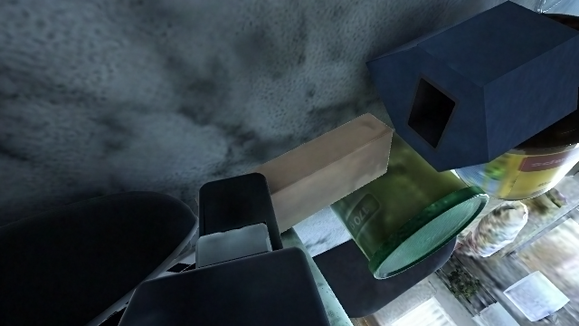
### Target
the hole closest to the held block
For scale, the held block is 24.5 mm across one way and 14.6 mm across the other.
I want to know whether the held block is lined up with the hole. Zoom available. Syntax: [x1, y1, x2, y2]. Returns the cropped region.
[210, 0, 530, 320]
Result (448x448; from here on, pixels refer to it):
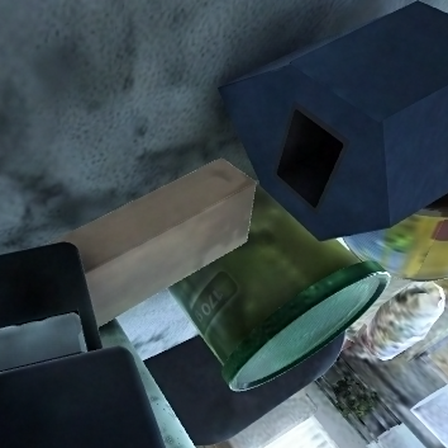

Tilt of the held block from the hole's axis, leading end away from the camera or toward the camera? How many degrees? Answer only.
Away, 5 degrees

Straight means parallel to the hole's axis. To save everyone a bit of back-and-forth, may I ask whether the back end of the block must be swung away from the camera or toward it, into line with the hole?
Away

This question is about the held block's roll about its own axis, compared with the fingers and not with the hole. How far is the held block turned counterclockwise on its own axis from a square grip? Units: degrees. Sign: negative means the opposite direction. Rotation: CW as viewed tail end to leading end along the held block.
-1

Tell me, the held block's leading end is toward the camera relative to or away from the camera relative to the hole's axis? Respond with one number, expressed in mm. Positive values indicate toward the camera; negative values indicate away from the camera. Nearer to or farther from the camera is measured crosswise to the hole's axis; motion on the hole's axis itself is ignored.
-5.6

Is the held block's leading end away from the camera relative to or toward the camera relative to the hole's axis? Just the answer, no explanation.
Away

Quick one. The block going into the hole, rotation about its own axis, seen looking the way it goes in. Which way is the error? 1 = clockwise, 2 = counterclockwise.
2

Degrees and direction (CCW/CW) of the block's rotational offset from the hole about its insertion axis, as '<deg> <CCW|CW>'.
8 CCW

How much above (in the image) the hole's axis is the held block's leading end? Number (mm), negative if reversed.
-0.3

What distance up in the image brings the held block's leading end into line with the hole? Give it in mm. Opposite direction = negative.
+0.3

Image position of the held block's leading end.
[235, 200]

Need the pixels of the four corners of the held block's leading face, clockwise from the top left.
[221, 156], [257, 181], [247, 242], [216, 216]

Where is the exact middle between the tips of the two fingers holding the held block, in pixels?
[44, 299]

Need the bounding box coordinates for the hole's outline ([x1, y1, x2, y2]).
[276, 108, 344, 208]

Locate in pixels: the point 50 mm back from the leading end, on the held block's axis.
[91, 277]

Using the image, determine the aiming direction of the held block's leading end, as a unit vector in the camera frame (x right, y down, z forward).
[0.86, -0.43, 0.28]

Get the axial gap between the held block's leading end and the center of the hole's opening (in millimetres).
23.3 mm

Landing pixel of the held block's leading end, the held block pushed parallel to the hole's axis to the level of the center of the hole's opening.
[296, 167]

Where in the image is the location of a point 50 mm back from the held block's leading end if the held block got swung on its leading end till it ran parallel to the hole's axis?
[89, 279]
